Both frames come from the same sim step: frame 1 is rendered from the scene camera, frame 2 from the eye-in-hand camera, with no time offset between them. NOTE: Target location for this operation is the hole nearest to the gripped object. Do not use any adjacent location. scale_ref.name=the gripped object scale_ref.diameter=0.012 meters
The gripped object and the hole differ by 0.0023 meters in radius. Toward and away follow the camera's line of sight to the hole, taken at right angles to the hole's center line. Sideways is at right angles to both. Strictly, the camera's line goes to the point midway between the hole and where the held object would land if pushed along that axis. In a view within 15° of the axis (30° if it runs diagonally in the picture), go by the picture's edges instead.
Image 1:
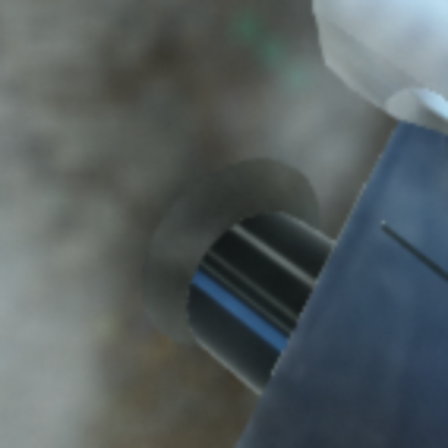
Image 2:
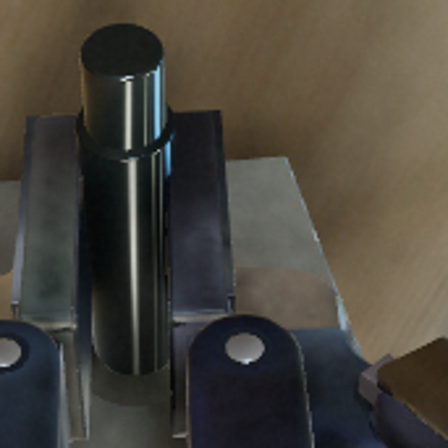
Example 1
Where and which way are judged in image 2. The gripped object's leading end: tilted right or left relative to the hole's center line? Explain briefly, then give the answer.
Leading end at (136,341)
50 mm back along its center line: (123,89)
If it were straight, that would be at (157,67)
The difference has a component of 31.8 px left
At about 8.56 px/mm, that's 31.8 / 8.56 = 3.7 mm
Its tail end leans asin(3.7 / 50) = 4° that way, so its leading end points right
So: right
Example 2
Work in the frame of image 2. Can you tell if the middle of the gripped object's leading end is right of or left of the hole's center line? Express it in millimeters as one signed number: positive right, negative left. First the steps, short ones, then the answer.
Leading end at (136,341), hole at (132,359)
Gap along the axis ≈ 3.4 mm
Pushed straight in, it lands at (134,357)
Its miss has a component of 2.4 px right
Scale that way ≈ 7.02 px/mm
Offset = 2.4 / 7.02 = 0.3 mm
So: 0.3
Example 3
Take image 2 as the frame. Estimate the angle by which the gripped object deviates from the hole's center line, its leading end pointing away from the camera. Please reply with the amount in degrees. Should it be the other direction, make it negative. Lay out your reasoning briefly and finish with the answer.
If it were straight, the gripped object would be seen about 40° from end-on
It's seen about 35° from end-on
Its tail end leans 40 - 35 = 5° closer to the camera, so its leading end points farther from the camera
So: 5
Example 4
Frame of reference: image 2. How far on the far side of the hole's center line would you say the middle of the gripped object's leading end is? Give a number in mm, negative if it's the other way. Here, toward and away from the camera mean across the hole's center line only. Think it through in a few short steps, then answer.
Image 2: leading end at (136,341), hole at (132,359)
Image 1: leading end at (247,284), hole at (232,259)
Let g be the gap along the axis, d the offset away from image 2's camera, and s the offset to the right in image 2
s ≈ 0.3 mm
In image 2 it looks 2.5 mm out along the axis: 0.63 g + 0.78 d = 2.5
In image 1 it looks 0.6 mm across the axis (down is positive): 0.89 d + 0.45 s = 0.6
Solving: g = 3.3 mm, d = 0.5 mm
So: 0.5
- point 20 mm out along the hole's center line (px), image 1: (373,397)
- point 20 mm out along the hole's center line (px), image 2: (139,263)
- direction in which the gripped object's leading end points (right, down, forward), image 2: [0.04, 0.68, 0.73]
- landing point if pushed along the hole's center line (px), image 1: (226,263)
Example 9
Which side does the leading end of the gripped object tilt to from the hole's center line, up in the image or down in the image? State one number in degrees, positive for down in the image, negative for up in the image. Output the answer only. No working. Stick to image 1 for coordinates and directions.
6
